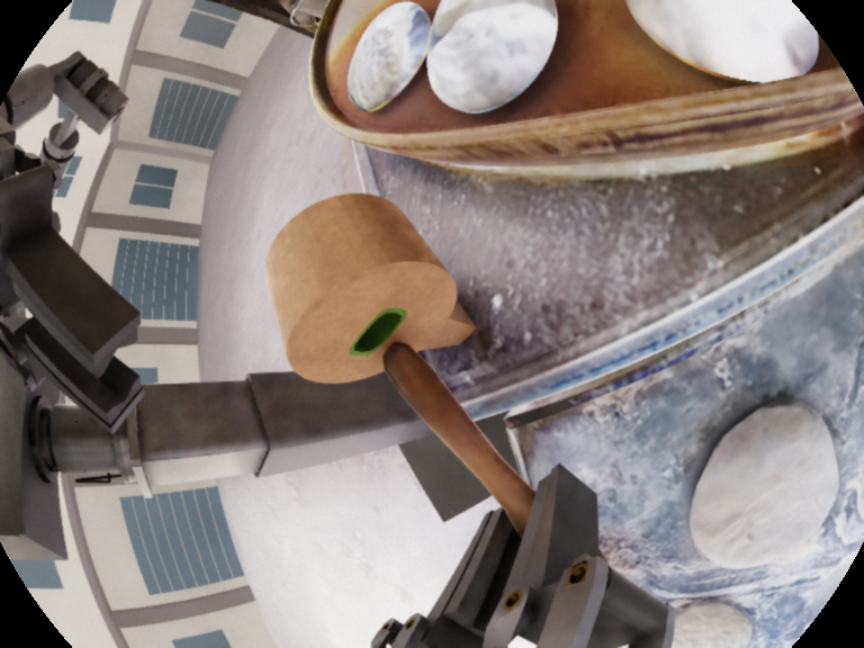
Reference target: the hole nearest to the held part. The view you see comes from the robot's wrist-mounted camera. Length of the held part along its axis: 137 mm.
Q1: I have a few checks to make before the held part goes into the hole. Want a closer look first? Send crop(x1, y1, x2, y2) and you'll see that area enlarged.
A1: crop(270, 240, 550, 520)
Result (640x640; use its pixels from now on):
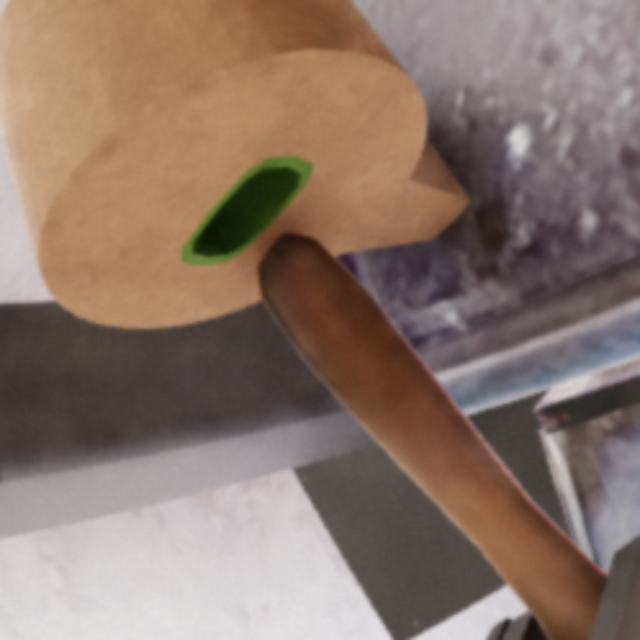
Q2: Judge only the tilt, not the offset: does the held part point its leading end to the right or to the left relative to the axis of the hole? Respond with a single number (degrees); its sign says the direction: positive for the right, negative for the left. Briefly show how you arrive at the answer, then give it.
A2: Leading end at (271, 248)
50 mm back along its center line: (434, 442)
If it were straight, that would be at (392, 469)
The difference has a component of 50.0 px to the right
At about 5.59 px/mm, that's 50.0 / 5.59 = 8.9 mm
Its tail end leans asin(8.9 / 50) = 10° that way, so its leading end points to the left
Answer: -10
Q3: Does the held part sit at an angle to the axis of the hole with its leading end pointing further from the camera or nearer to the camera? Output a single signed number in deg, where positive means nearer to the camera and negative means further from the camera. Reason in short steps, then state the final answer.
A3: If it were straight, the held part would be seen about 63° from end-on
It's seen about 66° from end-on
Its tail end leans 66 - 63 = 3° further from the camera, so its leading end points nearer to the camera
Answer: 3
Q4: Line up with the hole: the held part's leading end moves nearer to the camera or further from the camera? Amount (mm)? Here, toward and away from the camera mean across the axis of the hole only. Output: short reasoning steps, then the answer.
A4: Leading end at (271, 248), hole at (245, 214)
Gap along the axis ≈ 1.1 mm
Pushed straight in, it lands at (269, 243)
Its miss has a component of 37.3 px further from the camera
Scale that way ≈ 2.53 px/mm
Offset = 37.3 / 2.53 = 14.7 mm
Answer: nearer, 14.7 mm
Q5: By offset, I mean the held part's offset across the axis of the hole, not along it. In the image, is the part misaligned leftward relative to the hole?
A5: No
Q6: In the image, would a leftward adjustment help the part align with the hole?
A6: Yes
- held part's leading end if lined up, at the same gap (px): (247, 218)
